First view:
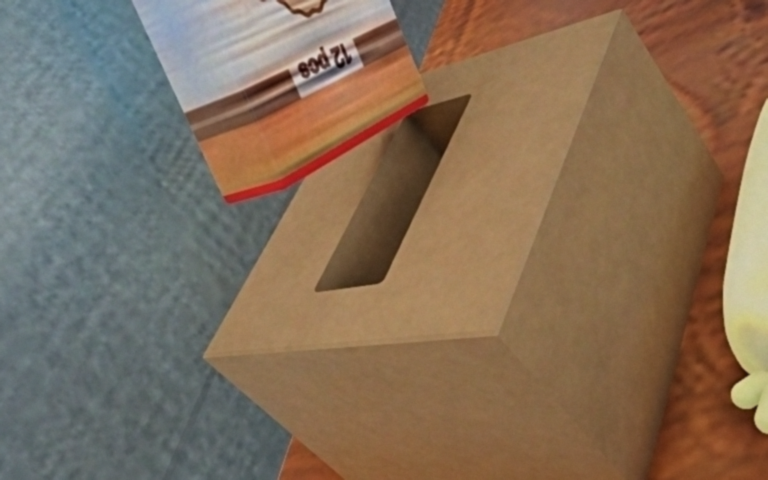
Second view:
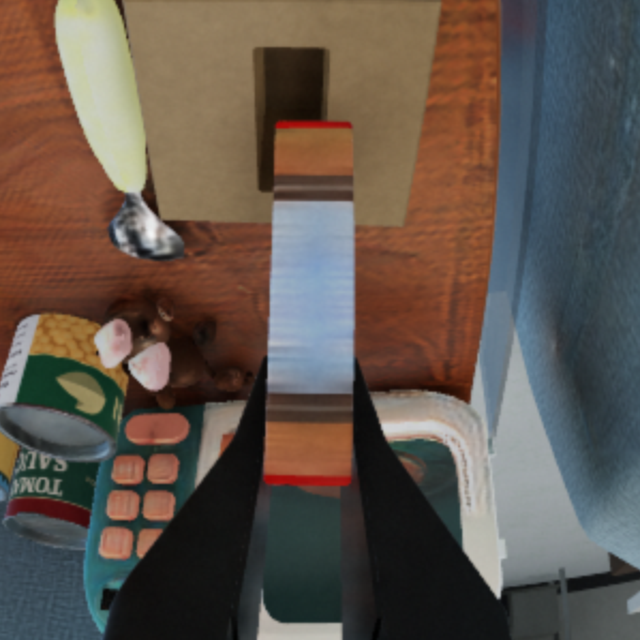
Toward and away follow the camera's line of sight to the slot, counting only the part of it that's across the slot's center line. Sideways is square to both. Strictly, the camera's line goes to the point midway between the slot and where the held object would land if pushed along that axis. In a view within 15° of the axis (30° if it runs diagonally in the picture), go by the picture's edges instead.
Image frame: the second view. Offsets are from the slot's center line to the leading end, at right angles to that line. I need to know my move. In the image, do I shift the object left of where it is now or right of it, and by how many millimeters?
Left of it, 6 mm
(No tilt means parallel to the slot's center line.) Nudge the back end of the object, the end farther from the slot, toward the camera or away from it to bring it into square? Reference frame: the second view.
Toward the camera
